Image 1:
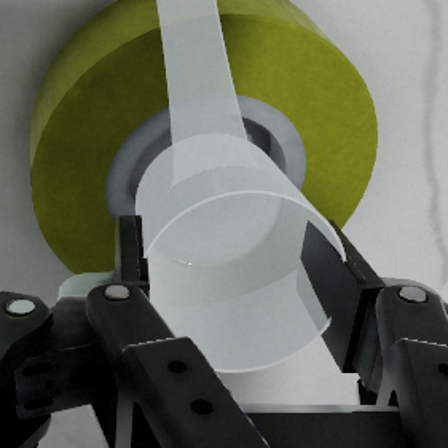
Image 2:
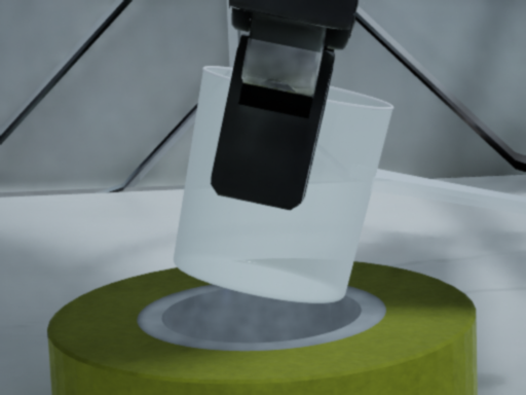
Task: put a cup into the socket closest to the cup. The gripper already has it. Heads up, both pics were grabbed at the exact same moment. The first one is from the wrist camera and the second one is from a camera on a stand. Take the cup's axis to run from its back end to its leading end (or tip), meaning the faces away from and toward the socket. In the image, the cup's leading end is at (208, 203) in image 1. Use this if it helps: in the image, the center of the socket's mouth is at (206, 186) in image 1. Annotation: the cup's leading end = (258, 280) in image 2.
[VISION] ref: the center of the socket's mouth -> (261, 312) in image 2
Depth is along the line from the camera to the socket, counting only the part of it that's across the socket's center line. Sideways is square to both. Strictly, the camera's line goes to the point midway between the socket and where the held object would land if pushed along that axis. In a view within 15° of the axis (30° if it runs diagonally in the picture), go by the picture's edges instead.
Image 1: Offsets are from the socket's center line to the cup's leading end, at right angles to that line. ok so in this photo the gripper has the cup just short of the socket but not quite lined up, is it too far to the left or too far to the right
too far to the left
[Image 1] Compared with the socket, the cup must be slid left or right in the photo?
Right
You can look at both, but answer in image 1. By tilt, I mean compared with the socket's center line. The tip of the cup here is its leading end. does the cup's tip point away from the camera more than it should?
yes
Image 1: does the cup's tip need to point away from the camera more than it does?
no
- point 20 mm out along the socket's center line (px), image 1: (222, 227)
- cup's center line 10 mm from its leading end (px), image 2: (266, 241)
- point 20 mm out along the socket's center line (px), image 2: (258, 233)
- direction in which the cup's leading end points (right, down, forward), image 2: [-0.20, 0.97, 0.13]
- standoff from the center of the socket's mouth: 7.9 mm
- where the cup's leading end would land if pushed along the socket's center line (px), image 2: (259, 311)
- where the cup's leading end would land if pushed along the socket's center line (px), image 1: (202, 187)
